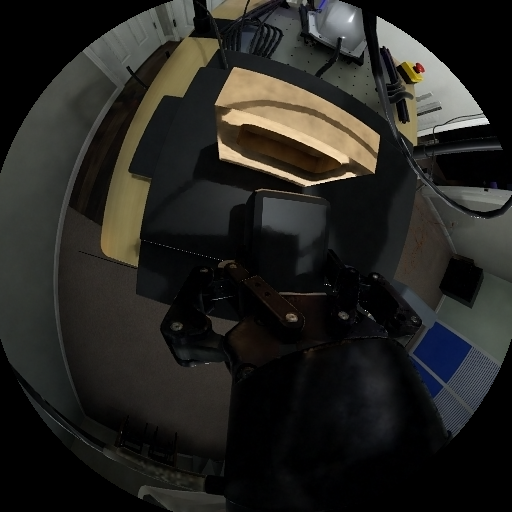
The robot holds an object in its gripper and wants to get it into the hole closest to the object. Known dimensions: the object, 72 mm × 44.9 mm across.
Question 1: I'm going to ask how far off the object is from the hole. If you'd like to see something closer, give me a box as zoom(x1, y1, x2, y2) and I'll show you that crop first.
zoom(150, 60, 450, 360)
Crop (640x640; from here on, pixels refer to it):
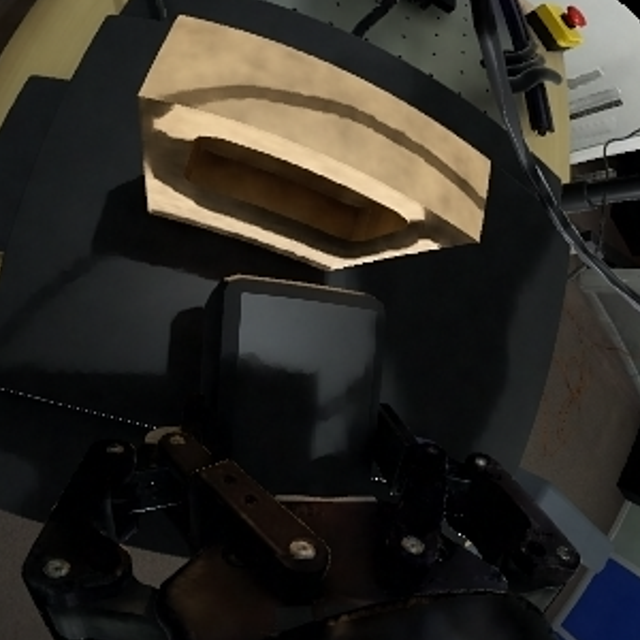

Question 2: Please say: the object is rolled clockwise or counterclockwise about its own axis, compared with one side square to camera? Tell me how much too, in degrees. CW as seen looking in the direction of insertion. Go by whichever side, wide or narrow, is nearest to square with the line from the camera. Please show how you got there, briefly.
Across its leading end, its midline runs from (221, 280) to (358, 299)
Square to the camera, that would run from (221, 286) to (367, 295)
So it's rolled about 20° clockwise
So: 20° clockwise

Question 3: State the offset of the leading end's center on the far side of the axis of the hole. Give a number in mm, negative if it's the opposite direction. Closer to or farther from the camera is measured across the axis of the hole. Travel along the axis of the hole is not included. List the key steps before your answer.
Leading end at (294, 289), hole at (291, 194)
Gap along the axis ≈ 25.7 mm
Pushed straight in, it lands at (310, 235)
Its miss has a component of 33.0 px away from the camera
Scale that way ≈ 0.83 px/mm
Offset = 33.0 / 0.83 = 39.8 mm
So: 39.8

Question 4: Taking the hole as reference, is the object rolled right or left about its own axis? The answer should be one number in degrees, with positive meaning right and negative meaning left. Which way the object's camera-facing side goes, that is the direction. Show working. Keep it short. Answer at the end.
Across its leading end, its midline runs from (221, 280) to (358, 299)
Matched to the hole, that would run from (221, 281) to (358, 299)
So it's rolled about 0°
So: 0

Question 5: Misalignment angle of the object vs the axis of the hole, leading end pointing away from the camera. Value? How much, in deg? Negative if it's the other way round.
3

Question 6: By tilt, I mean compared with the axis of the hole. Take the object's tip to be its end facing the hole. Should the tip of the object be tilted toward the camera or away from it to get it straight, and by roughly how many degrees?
Toward the camera, 3°

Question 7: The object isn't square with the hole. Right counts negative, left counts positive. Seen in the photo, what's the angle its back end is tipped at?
-13°
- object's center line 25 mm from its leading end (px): (291, 346)
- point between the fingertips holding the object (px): (285, 413)
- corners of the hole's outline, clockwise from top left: (192, 129), (419, 224), (353, 244), (182, 182)
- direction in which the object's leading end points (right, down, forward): [0.06, -0.99, -0.14]
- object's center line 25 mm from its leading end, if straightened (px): (278, 344)
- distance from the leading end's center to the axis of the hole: 41.4 mm
